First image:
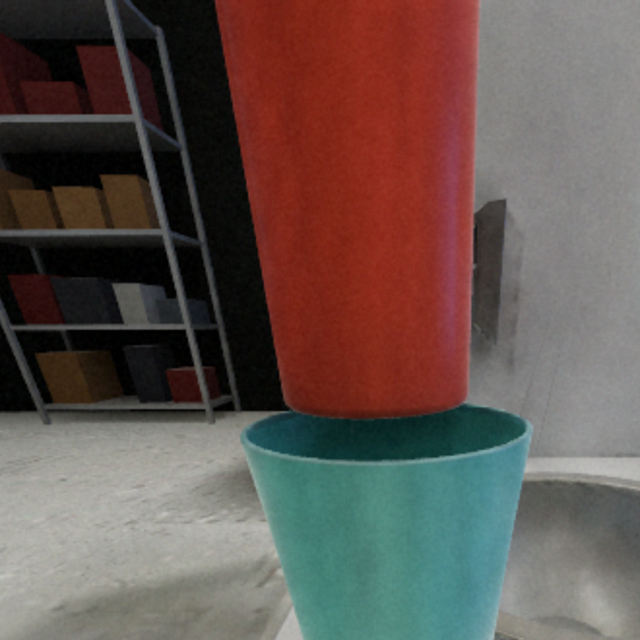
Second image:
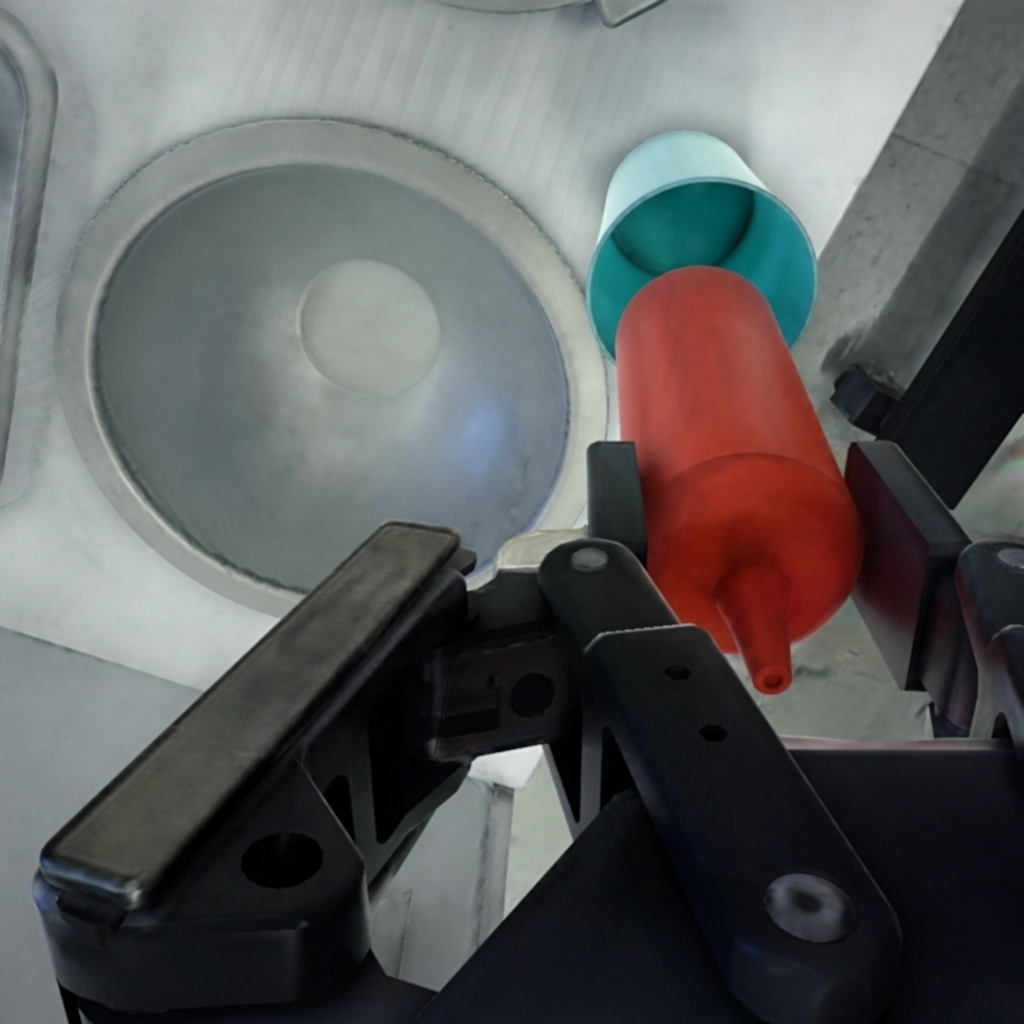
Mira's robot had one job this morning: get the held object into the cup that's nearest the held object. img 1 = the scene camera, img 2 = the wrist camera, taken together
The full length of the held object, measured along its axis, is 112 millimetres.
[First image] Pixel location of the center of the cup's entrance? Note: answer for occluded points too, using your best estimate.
x=389, y=422
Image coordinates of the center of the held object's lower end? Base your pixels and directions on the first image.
x=378, y=403
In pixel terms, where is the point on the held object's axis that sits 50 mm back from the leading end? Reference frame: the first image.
x=351, y=17
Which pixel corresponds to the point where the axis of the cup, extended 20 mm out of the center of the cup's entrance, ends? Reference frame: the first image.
x=382, y=287
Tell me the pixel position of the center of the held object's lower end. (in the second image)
x=694, y=340
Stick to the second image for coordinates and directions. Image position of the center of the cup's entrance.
x=701, y=293
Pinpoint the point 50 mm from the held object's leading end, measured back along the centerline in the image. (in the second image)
x=719, y=449
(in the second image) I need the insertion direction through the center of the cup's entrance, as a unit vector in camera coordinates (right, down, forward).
[0.06, -0.52, 0.85]
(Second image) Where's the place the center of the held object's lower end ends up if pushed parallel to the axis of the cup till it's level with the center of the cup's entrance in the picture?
x=694, y=337
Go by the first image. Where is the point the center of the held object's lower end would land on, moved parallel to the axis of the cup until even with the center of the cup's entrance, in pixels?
x=379, y=412
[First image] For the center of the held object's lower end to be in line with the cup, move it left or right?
Right
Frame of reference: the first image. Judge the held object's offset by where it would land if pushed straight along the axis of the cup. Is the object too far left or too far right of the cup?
left
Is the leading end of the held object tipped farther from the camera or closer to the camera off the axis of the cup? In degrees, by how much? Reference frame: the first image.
0°
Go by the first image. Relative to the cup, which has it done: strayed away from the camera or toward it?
away
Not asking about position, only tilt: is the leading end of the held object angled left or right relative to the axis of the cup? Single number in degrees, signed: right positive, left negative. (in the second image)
0
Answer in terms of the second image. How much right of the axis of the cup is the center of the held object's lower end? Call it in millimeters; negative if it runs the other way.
-3
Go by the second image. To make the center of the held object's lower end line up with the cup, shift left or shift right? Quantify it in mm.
Right, 3 mm
